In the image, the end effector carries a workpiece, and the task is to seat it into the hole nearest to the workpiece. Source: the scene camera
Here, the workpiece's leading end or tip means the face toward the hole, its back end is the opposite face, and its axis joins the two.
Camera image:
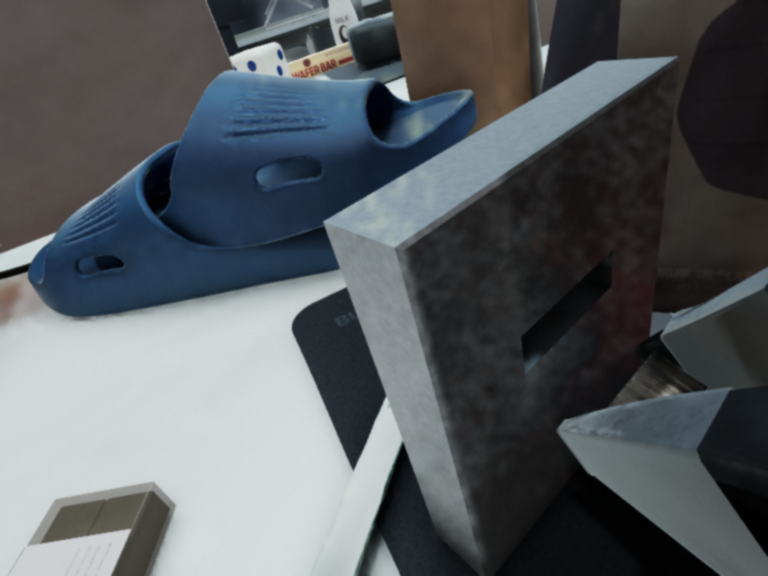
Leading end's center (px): (615, 396)
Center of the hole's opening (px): (571, 309)
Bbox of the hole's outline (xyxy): [521, 249, 612, 374]
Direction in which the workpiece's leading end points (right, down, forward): [-0.68, -0.55, 0.49]
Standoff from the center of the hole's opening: 10.2 mm
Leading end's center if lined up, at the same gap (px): (618, 326)

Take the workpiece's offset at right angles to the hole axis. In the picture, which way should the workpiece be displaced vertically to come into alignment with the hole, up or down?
Up

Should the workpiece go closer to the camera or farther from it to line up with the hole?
Closer

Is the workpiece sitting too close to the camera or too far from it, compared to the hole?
Too far

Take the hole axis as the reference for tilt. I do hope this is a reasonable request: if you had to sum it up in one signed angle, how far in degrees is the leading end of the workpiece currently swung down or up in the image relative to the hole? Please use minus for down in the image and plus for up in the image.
+13°

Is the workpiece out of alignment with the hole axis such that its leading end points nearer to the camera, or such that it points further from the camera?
Nearer

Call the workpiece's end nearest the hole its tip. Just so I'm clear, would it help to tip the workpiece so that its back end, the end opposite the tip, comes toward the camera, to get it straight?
Yes
